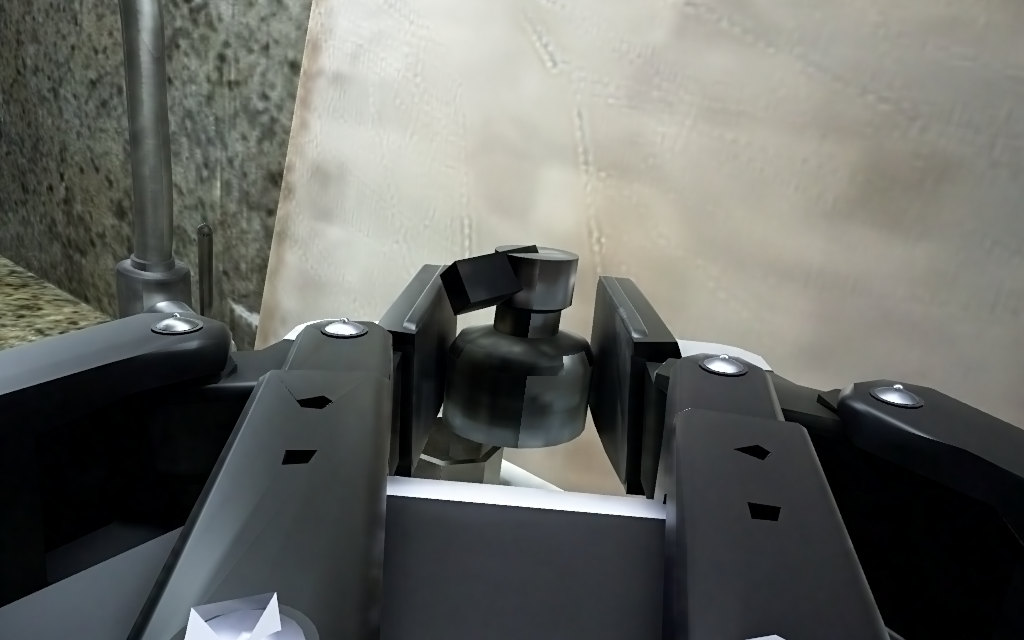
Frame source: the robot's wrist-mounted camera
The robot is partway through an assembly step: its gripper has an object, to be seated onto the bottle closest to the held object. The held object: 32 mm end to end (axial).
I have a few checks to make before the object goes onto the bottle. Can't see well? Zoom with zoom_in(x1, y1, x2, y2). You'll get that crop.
zoom_in(310, 110, 730, 530)
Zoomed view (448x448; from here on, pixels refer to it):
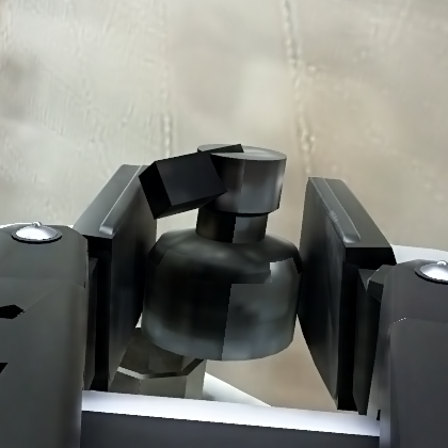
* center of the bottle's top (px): [147, 349]
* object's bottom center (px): [217, 332]
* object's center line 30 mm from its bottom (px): [241, 153]
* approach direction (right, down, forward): [-0.13, 0.94, 0.31]
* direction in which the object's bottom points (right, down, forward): [-0.13, 0.96, 0.24]
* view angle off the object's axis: 68°
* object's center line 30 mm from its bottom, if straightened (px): [242, 156]
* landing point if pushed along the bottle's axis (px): [213, 356]
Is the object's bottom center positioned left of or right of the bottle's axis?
right
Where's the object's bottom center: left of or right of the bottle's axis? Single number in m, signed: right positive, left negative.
0.0111
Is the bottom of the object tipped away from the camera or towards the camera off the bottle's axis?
towards
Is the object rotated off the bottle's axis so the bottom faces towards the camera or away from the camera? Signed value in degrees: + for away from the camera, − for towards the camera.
-5
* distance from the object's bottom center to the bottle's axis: 0.0111 m
